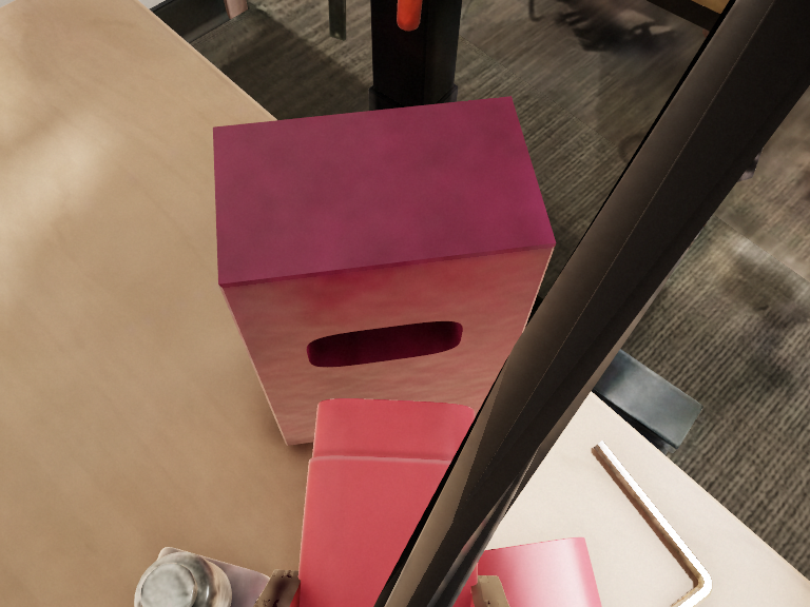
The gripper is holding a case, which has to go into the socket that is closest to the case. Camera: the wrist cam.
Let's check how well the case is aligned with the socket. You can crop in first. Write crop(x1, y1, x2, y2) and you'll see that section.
crop(200, 237, 570, 607)
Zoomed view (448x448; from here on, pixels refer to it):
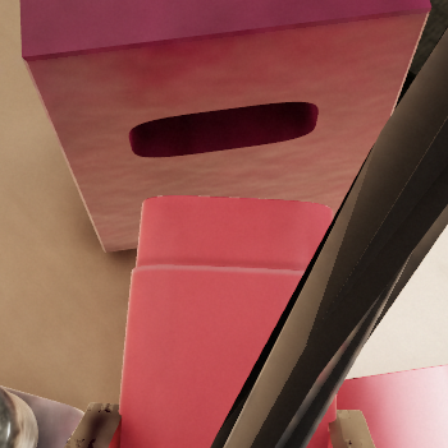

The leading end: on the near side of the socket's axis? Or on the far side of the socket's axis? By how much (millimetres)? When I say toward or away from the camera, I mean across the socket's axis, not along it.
0 mm

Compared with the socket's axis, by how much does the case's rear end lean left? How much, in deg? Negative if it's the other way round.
11

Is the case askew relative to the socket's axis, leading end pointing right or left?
Right

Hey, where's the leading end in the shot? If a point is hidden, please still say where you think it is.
(237, 212)

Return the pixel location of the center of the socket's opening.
(224, 130)

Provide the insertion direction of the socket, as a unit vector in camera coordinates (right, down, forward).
[-0.15, -0.87, 0.47]

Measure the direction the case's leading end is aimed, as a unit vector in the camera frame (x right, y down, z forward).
[0.04, -0.88, 0.47]

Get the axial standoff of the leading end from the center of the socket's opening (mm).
20

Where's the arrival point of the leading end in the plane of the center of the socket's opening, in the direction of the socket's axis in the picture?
(224, 130)
